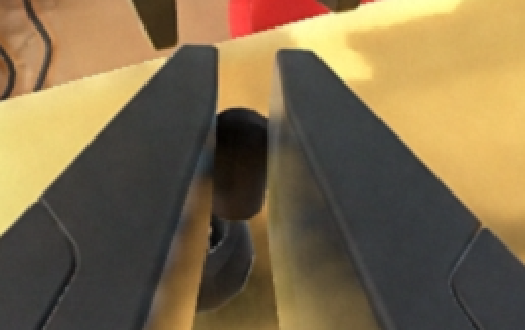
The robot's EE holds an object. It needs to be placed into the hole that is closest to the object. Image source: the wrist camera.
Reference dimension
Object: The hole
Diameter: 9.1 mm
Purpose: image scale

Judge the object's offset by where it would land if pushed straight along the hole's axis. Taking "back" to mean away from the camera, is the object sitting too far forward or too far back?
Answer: too far forward
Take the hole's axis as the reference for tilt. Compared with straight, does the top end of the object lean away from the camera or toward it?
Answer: away
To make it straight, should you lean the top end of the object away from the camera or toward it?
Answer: toward
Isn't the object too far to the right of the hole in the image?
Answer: Yes
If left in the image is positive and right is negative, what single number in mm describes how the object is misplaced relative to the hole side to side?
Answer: -5 mm
